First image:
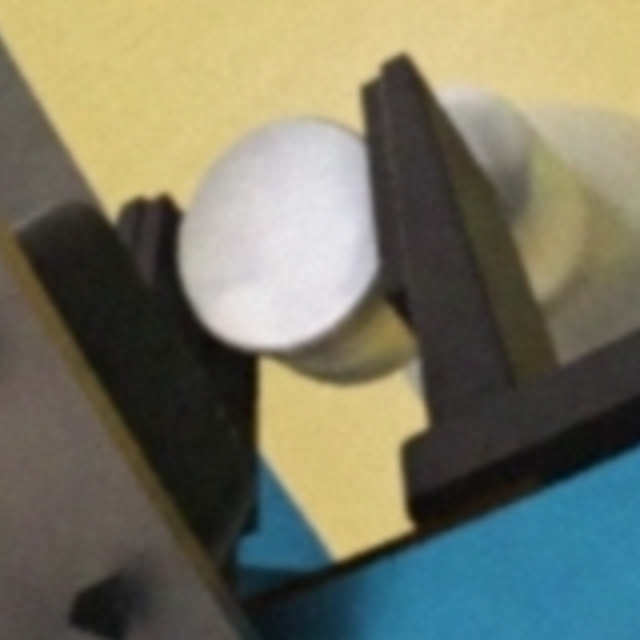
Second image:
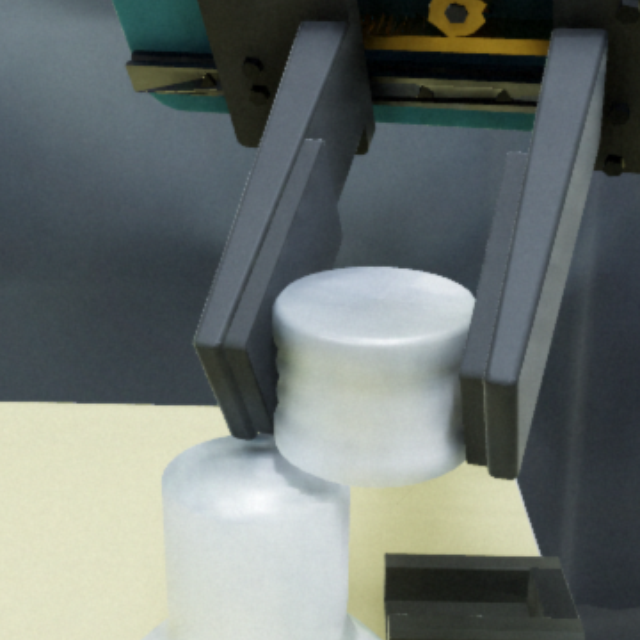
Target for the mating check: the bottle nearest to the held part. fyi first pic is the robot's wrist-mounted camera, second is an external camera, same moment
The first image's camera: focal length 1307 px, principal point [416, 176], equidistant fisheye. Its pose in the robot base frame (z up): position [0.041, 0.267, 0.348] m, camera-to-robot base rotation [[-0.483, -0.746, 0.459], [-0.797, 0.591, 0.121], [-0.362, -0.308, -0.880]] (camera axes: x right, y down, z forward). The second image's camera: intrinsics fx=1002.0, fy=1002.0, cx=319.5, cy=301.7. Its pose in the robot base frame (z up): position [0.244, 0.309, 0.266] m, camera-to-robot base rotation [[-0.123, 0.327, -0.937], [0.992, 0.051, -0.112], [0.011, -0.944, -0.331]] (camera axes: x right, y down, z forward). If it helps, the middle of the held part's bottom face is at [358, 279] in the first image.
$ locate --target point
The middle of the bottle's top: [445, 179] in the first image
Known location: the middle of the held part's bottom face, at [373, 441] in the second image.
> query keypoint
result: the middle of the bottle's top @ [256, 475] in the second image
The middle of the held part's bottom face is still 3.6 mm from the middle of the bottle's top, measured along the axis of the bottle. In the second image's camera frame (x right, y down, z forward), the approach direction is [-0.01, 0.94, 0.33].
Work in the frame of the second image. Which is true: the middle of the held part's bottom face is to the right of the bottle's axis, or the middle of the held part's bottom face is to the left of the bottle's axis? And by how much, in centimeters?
1.69 cm right

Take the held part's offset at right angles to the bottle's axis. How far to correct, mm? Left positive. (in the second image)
16.9 mm

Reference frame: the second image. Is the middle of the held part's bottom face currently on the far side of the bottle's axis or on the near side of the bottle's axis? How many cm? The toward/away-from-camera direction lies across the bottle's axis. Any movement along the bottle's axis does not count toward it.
0.40 cm to the far side

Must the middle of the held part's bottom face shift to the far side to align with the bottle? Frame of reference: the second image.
no
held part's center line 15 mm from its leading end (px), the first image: [307, 246]
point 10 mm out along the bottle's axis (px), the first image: [418, 155]
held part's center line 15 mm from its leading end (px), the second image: [375, 347]
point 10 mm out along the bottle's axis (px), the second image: [255, 412]
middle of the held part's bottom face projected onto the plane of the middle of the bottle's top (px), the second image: [372, 463]
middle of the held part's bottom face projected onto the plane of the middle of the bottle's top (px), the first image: [369, 286]

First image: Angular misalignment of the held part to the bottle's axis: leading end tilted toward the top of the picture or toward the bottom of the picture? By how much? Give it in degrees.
1 degree down
